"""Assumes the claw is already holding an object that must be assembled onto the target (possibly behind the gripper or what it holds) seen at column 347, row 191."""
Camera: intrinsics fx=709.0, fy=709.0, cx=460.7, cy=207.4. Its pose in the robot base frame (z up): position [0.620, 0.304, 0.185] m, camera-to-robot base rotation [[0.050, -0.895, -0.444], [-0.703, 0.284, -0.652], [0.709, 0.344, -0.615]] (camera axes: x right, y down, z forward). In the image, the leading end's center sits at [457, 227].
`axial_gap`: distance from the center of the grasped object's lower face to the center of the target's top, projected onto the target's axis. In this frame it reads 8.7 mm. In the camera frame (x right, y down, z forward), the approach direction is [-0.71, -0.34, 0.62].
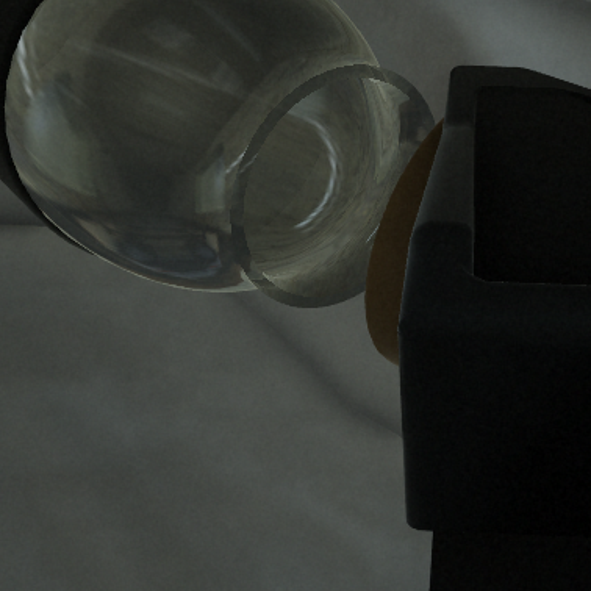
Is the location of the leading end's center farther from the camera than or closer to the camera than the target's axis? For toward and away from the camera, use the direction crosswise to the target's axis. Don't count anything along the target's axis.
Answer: farther
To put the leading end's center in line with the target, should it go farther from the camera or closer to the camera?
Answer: closer
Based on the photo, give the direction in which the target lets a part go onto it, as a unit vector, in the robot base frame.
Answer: [0.00, 0.00, -1.00]
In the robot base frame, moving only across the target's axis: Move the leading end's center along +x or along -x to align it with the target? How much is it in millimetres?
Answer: 8.6 mm +x
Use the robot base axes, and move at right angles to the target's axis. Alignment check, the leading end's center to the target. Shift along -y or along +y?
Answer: +y
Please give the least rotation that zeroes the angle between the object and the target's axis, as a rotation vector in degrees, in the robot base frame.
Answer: [-11, 5, 0]
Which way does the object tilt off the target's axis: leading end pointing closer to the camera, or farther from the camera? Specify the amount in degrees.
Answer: 11.7° closer
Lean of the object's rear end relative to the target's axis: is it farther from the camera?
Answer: yes
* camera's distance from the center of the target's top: 11.6 cm
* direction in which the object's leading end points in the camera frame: [-0.82, -0.36, 0.44]
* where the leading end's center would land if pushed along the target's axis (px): [423, 209]
